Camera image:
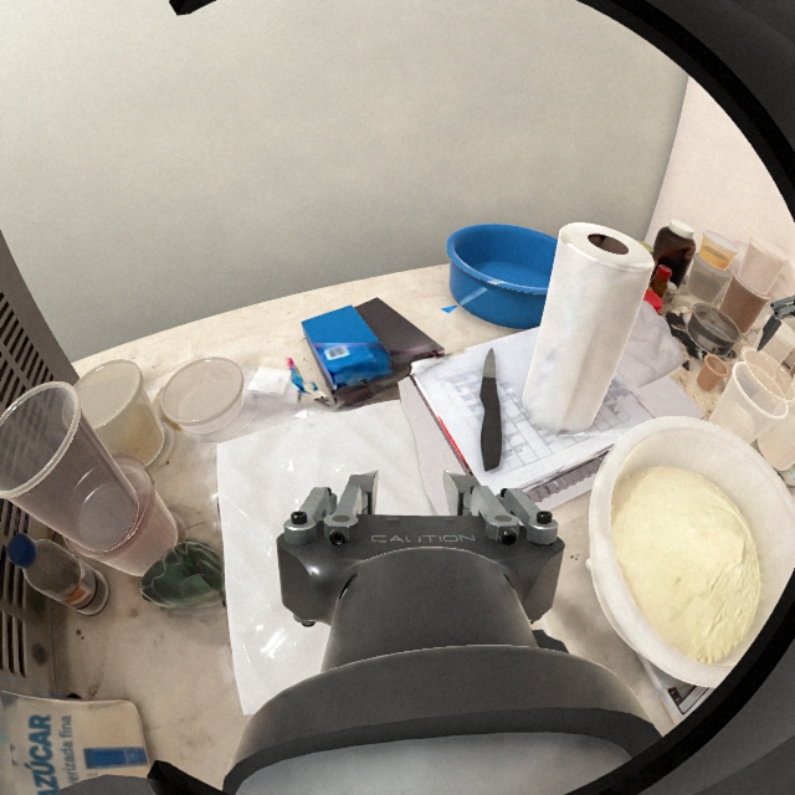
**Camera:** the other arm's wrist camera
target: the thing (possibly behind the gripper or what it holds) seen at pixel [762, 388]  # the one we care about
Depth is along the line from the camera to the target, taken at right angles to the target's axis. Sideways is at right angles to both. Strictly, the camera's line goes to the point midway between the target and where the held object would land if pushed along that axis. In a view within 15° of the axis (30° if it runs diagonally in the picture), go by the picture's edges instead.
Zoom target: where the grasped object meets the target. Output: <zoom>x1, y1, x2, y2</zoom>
<zoom>665, 330, 795, 460</zoom>
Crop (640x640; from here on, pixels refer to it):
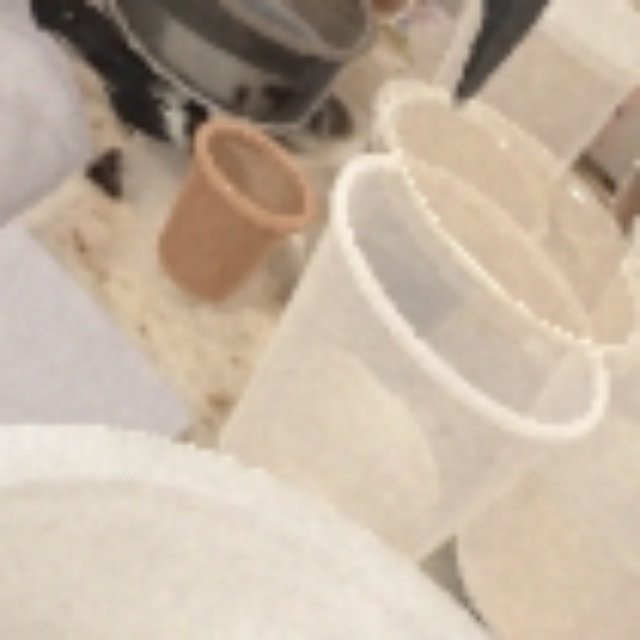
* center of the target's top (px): [478, 285]
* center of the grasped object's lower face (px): [511, 234]
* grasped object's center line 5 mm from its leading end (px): [520, 222]
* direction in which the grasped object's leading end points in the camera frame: [-0.01, 0.68, 0.73]
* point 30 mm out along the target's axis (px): [532, 210]
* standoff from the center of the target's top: 20.0 mm
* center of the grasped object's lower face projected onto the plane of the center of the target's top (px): [476, 284]
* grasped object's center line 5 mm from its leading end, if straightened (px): [520, 222]
